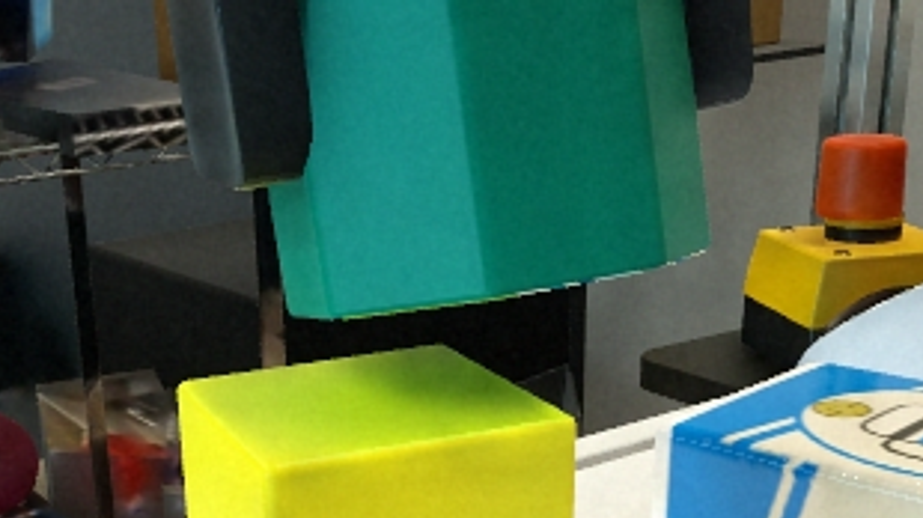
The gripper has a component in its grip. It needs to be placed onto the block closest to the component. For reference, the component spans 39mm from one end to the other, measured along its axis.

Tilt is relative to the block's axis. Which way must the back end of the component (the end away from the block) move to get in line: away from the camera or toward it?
Toward it
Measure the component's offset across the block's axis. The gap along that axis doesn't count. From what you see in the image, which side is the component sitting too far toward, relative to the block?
The right
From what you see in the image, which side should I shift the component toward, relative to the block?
The left
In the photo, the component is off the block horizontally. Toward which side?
The right side
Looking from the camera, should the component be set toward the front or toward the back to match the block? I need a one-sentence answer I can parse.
It should be set toward the front.
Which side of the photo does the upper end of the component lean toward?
The left.
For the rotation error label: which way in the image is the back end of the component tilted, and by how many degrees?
Left, 8°
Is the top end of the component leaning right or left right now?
Left
